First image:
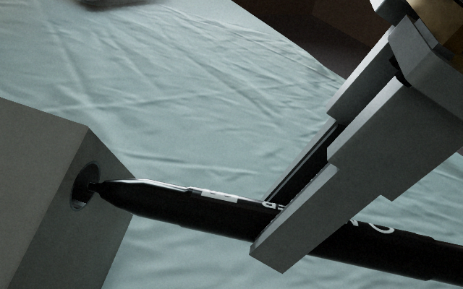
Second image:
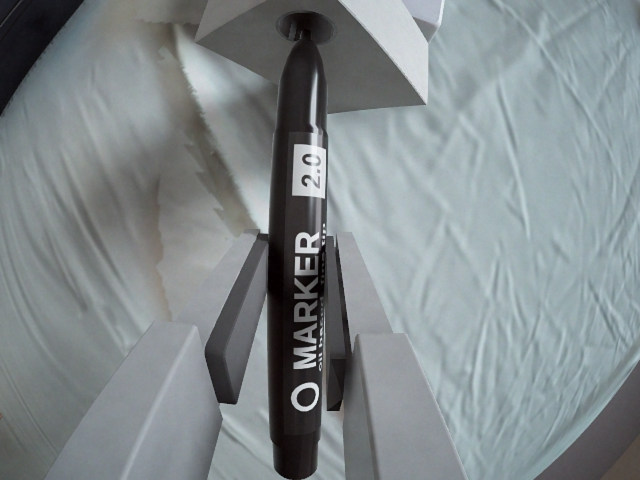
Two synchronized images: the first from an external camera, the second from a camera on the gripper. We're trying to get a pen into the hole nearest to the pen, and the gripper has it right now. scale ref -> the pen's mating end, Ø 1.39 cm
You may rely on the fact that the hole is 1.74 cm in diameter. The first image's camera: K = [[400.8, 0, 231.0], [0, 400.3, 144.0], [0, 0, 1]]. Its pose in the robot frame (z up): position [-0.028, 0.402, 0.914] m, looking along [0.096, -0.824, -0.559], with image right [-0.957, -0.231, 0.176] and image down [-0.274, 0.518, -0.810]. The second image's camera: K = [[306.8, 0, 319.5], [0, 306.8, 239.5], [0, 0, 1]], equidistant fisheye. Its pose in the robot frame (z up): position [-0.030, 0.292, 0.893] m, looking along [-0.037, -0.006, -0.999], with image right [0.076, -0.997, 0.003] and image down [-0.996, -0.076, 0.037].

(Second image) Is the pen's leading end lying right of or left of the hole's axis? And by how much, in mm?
0 mm
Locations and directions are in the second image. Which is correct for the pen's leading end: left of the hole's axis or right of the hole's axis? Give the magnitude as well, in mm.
0 mm
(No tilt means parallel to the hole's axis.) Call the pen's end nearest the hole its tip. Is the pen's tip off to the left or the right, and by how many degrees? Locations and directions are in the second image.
The left, 5.4°
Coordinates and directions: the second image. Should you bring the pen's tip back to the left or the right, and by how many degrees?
The right, 5.4°
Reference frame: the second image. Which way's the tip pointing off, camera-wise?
Away from the camera.
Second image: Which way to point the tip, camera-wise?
Toward the camera.
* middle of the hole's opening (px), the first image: [85, 186]
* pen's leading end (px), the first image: [86, 185]
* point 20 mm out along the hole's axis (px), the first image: [135, 203]
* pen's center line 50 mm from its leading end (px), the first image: [219, 213]
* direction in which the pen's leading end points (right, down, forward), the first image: [-0.98, -0.19, 0.09]
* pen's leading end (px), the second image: [306, 29]
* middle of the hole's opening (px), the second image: [306, 29]
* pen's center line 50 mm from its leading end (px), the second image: [299, 179]
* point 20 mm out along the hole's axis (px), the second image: [296, 81]
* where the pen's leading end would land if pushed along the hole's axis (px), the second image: [306, 28]
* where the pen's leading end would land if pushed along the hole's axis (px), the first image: [86, 185]
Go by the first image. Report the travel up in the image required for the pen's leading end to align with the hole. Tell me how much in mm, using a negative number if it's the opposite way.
0
